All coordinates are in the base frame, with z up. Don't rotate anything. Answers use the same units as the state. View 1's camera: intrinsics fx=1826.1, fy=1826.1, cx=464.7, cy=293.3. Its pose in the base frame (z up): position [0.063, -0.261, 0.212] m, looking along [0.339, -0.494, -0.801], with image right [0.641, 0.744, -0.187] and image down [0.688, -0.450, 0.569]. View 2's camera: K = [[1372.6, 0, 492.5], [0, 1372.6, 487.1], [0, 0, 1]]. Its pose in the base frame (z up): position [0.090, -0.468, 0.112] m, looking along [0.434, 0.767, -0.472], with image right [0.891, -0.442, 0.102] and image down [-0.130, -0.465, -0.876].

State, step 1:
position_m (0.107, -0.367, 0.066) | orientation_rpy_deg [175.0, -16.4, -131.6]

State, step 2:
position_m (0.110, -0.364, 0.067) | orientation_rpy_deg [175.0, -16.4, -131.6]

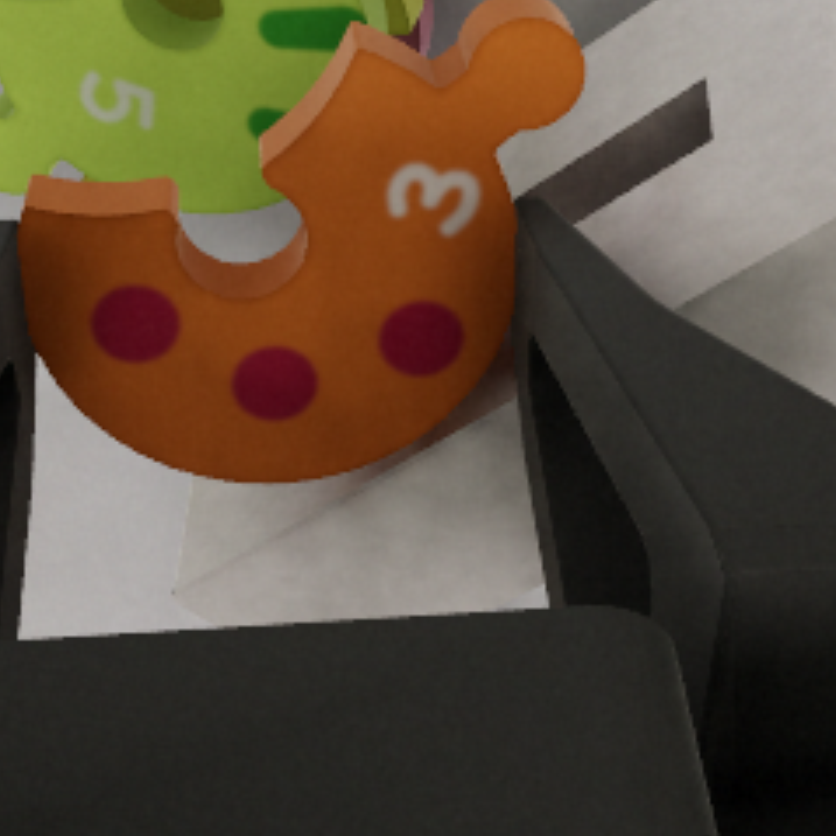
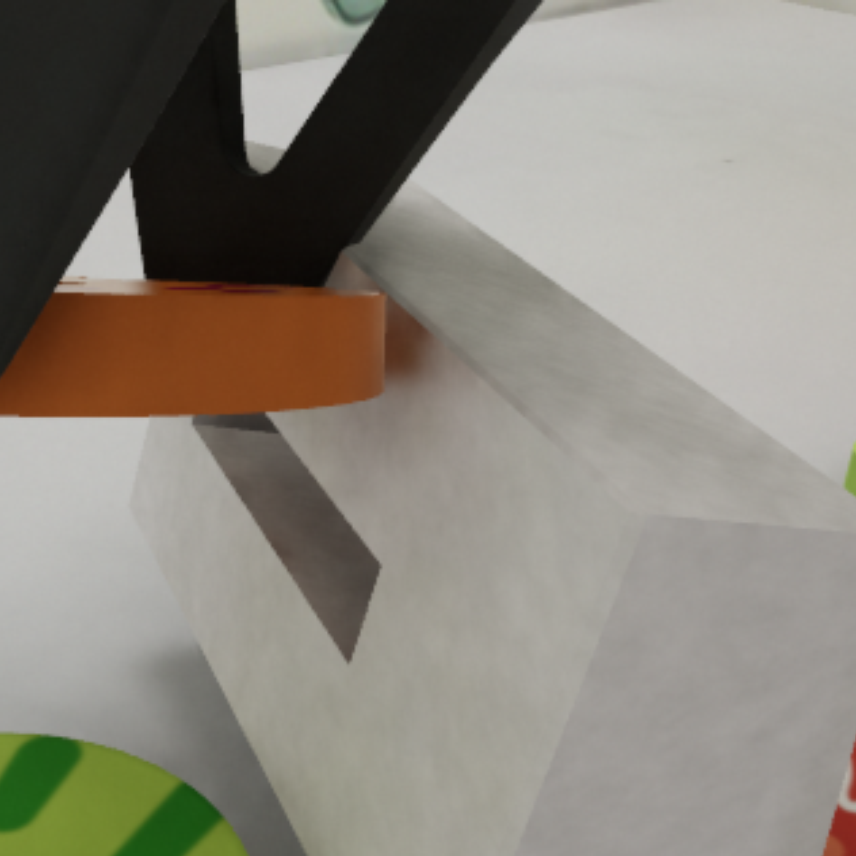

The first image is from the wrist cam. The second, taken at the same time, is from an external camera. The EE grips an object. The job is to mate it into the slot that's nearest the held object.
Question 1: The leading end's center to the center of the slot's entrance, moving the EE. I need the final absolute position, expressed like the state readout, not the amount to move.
(0.106, -0.350, 0.046)

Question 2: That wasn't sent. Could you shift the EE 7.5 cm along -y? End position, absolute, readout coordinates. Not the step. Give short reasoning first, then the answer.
Now at (0.110, -0.364, 0.067)
Move by (0.000, -0.075, 0.000)
x: 0.110 + 0.000 = 0.110
y: -0.364 - 0.075 = -0.439
z: 0.067 + 0.000 = 0.067
Answer: (0.110, -0.439, 0.067)

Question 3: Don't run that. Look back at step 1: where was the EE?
(0.107, -0.367, 0.066)
